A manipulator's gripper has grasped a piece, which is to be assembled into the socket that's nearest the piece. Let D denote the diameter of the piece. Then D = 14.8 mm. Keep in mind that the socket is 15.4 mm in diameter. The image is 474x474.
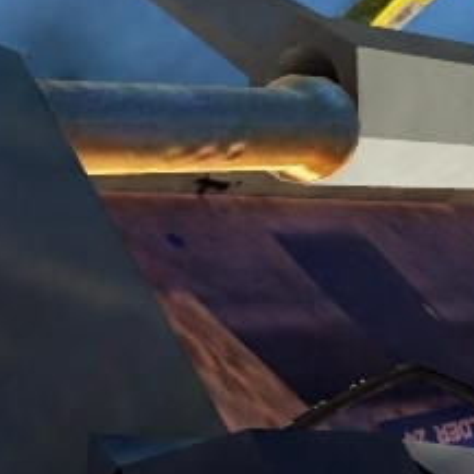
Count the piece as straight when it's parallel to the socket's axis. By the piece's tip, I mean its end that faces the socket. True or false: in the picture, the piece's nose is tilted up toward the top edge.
True

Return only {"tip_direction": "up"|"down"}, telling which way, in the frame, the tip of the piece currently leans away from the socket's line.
{"tip_direction": "up"}

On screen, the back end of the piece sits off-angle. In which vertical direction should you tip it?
Up

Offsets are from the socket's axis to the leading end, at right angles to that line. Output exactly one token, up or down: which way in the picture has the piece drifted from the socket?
down

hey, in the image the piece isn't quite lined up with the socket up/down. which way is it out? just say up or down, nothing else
down

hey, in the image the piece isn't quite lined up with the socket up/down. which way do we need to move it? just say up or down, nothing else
up

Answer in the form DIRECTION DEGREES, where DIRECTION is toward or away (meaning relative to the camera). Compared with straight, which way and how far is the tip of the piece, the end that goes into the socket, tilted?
away 14

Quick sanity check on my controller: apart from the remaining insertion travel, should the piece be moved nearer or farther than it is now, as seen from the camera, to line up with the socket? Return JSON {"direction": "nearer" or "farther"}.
{"direction": "farther"}
